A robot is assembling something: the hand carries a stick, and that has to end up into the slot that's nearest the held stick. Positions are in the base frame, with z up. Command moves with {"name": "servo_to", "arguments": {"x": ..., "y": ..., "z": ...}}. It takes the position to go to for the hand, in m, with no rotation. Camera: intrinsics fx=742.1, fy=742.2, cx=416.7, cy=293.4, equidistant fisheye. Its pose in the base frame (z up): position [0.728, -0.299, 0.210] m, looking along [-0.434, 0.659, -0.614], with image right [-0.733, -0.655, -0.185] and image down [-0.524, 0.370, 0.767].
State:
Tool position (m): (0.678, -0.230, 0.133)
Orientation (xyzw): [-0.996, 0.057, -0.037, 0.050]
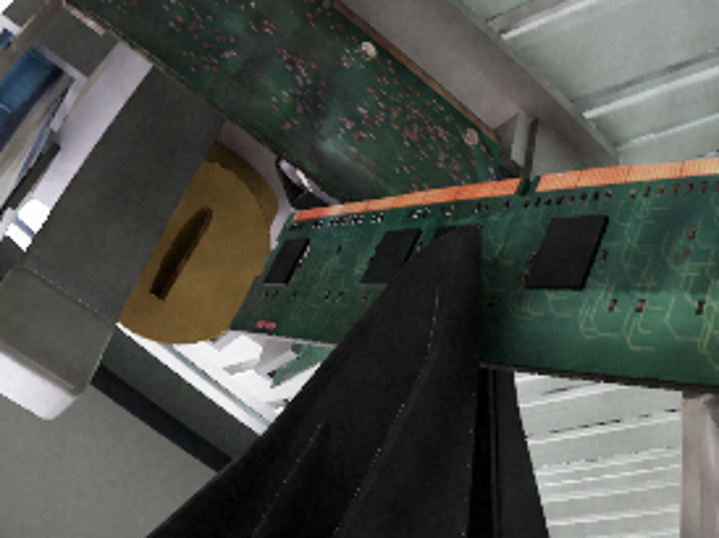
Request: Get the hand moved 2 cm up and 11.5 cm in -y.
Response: {"name": "servo_to", "arguments": {"x": 0.678, "y": -0.345, "z": 0.153}}
